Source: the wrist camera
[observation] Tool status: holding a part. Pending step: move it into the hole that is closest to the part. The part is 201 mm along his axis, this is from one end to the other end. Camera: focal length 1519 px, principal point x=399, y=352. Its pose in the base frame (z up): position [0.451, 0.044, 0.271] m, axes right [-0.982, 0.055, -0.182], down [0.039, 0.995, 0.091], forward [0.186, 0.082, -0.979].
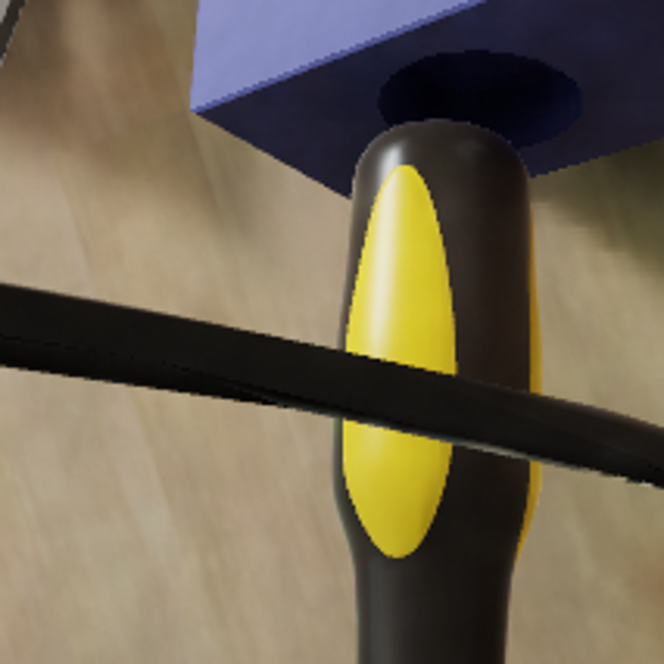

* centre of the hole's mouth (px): x=479, y=104
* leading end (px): x=442, y=135
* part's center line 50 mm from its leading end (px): x=433, y=492
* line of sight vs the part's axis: 67°
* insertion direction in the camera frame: [0.03, -0.94, 0.34]
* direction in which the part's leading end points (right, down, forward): [0.03, -0.97, 0.26]
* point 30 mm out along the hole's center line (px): x=477, y=305
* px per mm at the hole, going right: 7.2
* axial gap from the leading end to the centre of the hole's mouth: 4.7 mm
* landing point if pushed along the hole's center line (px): x=442, y=105
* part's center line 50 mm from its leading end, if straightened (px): x=435, y=486
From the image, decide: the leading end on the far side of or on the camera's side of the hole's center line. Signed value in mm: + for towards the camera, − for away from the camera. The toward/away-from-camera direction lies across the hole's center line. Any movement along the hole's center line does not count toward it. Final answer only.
-0.1
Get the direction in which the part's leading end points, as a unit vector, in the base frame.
[-0.02, -0.94, -0.34]
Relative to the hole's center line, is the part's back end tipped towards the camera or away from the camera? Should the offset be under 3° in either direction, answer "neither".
away
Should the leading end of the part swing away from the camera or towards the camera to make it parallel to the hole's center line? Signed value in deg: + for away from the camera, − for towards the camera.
5
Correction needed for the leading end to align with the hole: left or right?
right
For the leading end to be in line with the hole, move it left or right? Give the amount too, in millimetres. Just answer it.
right, 5.2 mm
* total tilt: 5°
